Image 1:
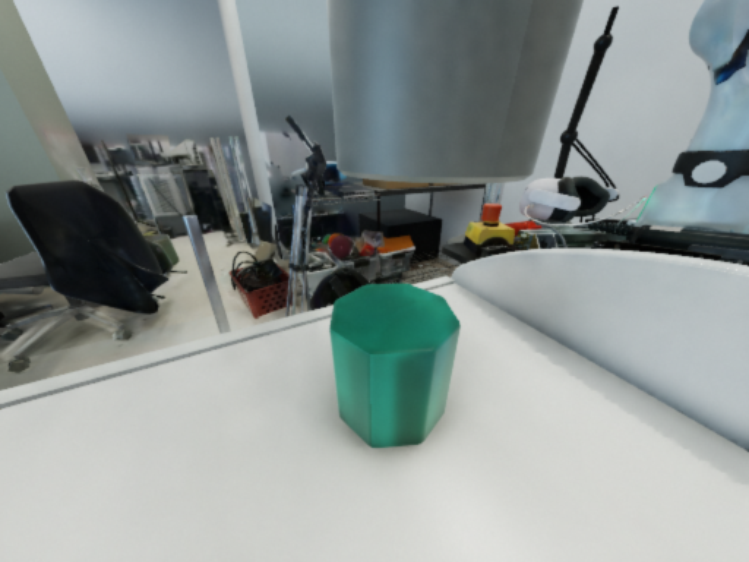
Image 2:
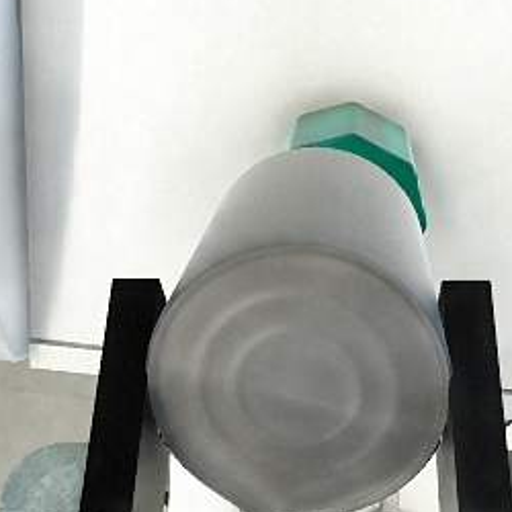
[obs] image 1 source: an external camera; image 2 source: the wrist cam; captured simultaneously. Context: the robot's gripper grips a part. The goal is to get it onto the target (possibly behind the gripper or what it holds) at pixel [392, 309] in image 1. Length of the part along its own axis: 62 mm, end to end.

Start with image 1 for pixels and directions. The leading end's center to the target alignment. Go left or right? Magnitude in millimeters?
Left, 7.6 mm
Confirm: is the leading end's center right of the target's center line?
Yes
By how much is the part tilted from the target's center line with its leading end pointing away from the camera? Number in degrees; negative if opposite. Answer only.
+1
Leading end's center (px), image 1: [428, 173]
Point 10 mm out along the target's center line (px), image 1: [393, 281]
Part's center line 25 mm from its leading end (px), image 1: [443, 30]
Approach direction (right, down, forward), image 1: [0.01, 0.89, 0.45]
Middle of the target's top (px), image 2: [343, 218]
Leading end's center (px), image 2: [315, 252]
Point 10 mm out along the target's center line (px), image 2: [342, 231]
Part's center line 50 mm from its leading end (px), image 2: [301, 356]
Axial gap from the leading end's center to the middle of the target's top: 39.8 mm
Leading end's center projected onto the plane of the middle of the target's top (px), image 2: [321, 195]
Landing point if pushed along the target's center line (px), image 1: [416, 313]
